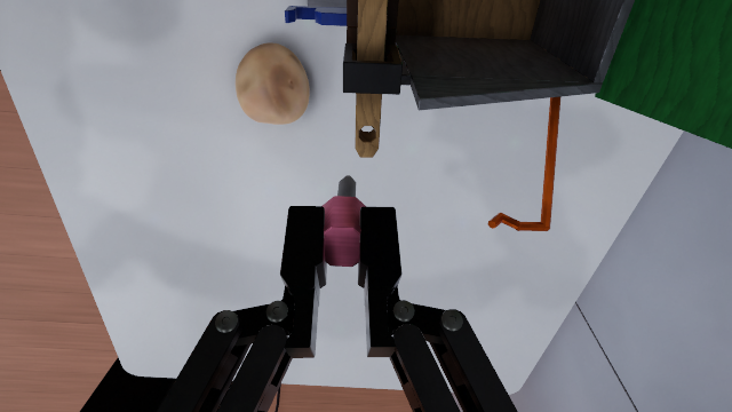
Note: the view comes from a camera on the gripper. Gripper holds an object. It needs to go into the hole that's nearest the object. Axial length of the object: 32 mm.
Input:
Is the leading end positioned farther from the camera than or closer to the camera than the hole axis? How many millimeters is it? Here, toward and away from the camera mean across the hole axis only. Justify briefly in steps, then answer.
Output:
Leading end at [348, 178], hole at [367, 134]
Gap along the axis ≈ 32.2 mm
Pushed straight in, it lands at [350, 132]
Its miss has a component of 1.8 px closer to the camera
Scale that way ≈ 2.51 px/mm
Offset = 1.8 / 2.51 = 0.7 mm
So: 0.7 mm closer

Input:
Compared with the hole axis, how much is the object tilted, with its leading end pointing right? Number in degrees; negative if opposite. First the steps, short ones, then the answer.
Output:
Leading end at [348, 178]
30 mm back along its center line: [342, 242]
If it were straight, that would be at [345, 243]
The difference has a component of 3.0 px left
At about 4.21 px/mm, that's 3.0 / 4.21 = 0.7 mm
Its tail end leans asin(0.7 / 30) = 1° that way, so its leading end points right
So: 1

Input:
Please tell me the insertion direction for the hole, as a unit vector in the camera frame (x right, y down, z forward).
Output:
[-0.01, -0.58, 0.81]

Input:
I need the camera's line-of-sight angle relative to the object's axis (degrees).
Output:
31
